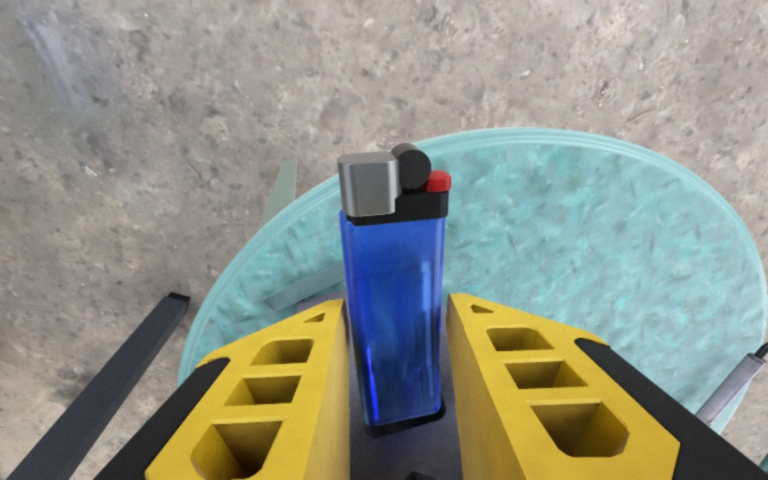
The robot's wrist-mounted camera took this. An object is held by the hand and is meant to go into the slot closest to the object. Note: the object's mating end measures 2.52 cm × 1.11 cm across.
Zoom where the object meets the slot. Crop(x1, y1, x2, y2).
crop(170, 50, 600, 480)
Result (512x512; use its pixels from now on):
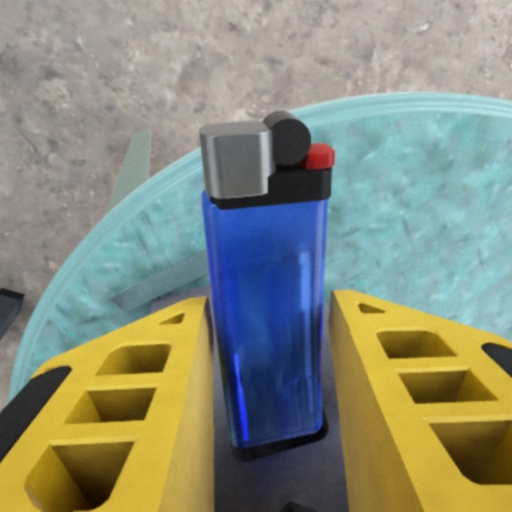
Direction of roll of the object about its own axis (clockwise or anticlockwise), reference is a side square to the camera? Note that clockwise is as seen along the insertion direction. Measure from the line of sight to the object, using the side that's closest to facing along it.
anticlockwise
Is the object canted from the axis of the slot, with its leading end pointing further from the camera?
yes
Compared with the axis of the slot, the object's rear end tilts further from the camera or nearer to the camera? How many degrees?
nearer, 3 degrees
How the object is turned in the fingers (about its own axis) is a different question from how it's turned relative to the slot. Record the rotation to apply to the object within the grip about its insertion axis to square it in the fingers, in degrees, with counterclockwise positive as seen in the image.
-8°
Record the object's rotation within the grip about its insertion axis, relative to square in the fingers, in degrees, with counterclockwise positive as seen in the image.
+8°
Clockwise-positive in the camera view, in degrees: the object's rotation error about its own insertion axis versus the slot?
-3°
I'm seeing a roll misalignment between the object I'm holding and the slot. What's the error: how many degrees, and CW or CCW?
3° CCW
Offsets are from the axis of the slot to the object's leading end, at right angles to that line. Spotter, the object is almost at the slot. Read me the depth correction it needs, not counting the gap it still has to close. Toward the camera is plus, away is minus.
-2 mm
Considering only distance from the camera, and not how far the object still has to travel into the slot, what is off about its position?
It is too close to the camera
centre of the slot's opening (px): [278, 430]
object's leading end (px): [274, 424]
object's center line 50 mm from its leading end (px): [270, 263]
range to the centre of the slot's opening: 12.7 cm
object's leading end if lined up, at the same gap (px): [274, 418]
